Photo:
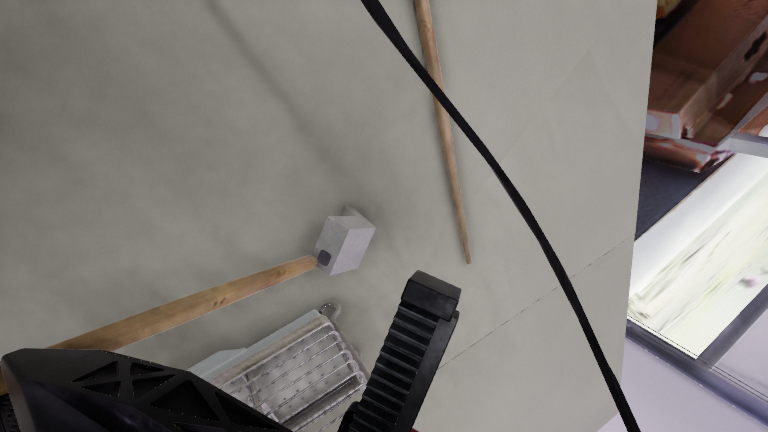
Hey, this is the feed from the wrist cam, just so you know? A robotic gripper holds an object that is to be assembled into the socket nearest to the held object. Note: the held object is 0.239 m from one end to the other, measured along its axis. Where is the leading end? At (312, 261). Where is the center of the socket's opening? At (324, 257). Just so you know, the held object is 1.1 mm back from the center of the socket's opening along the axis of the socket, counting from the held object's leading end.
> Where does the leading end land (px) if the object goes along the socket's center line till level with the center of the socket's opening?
(313, 261)
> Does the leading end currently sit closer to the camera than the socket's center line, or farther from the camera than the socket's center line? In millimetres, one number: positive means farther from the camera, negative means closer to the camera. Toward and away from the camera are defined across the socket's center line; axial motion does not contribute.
8.3
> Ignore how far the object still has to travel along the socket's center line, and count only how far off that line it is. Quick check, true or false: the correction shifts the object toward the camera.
True
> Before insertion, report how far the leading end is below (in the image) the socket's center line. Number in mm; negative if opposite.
0.9
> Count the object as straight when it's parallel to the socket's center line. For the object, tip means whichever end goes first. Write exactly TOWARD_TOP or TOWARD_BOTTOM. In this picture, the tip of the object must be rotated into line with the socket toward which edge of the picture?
TOWARD_BOTTOM
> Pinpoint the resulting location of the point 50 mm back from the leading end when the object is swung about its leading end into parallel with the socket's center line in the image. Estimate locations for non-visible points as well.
(253, 271)
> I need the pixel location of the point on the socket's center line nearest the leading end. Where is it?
(323, 258)
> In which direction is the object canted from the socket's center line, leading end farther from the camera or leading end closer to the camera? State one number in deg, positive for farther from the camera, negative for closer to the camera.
8
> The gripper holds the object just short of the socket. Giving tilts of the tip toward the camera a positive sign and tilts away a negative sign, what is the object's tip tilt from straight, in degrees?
-8°
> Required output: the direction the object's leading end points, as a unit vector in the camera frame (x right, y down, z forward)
[0.27, -0.06, 0.96]
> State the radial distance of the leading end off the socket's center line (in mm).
8.3 mm
